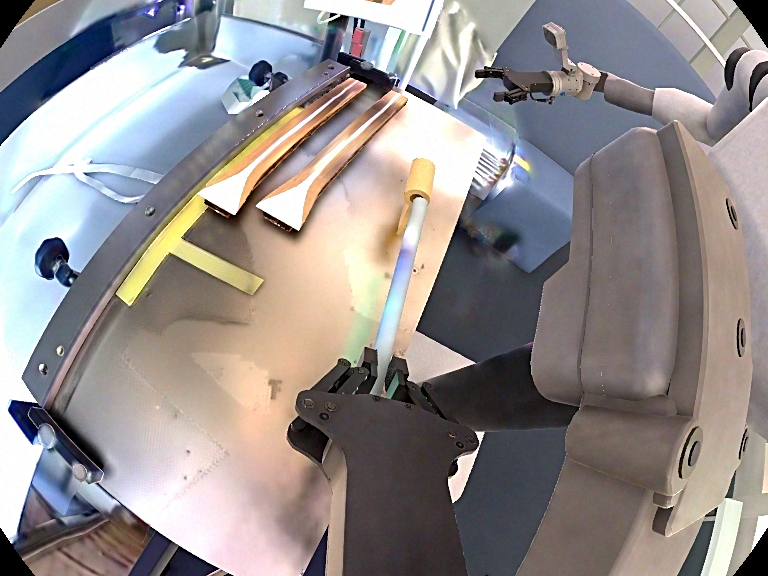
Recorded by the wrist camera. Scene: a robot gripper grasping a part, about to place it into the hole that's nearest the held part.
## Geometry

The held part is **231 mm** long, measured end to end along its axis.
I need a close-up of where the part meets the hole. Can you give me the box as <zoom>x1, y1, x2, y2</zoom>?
<zoom>370, 170, 470, 270</zoom>
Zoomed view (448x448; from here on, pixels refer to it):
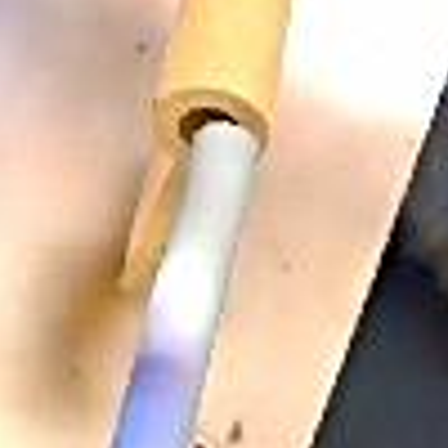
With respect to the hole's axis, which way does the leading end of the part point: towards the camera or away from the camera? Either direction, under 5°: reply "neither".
neither
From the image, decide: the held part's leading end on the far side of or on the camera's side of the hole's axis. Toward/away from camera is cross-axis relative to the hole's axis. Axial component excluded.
Camera's side
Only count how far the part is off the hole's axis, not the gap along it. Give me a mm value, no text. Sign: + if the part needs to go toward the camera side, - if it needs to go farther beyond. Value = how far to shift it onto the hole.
-9.0
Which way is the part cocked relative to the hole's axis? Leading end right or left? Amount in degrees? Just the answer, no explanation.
2° right
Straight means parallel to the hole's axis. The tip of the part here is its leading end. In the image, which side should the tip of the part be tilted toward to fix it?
Left
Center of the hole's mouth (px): [209, 131]
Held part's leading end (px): [226, 145]
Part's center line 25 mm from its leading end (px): [202, 240]
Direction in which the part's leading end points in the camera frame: [0.24, -0.86, 0.45]
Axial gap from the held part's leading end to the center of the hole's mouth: 11.9 mm
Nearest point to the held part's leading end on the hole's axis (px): [200, 171]
